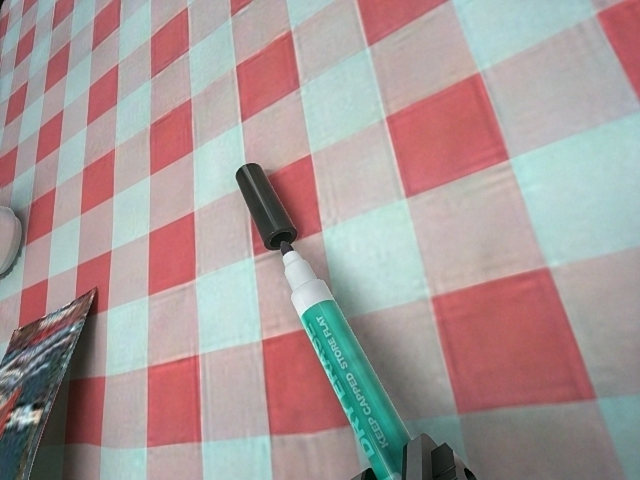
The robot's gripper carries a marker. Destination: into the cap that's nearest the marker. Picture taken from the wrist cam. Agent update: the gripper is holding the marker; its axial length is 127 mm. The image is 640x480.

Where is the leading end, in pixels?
(282, 241)

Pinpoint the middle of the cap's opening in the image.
(281, 239)

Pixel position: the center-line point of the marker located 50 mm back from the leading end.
(335, 343)

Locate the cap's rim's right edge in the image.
(292, 234)

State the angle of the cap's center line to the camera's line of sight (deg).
58°

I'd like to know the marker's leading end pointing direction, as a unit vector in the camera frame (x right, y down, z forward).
[-0.43, -0.72, 0.54]

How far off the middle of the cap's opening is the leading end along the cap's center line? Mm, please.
7 mm

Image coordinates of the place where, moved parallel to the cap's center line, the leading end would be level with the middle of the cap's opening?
(276, 228)

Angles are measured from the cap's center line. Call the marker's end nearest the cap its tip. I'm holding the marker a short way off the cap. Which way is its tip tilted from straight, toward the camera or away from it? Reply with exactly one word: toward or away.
away

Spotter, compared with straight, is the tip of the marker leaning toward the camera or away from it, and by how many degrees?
Away from the camera, 4°

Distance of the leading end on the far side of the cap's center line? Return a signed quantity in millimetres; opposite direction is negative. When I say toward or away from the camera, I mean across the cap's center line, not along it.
-10

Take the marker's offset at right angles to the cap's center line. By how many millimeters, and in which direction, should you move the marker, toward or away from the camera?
10 mm away from the camera

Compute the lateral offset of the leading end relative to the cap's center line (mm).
10 mm
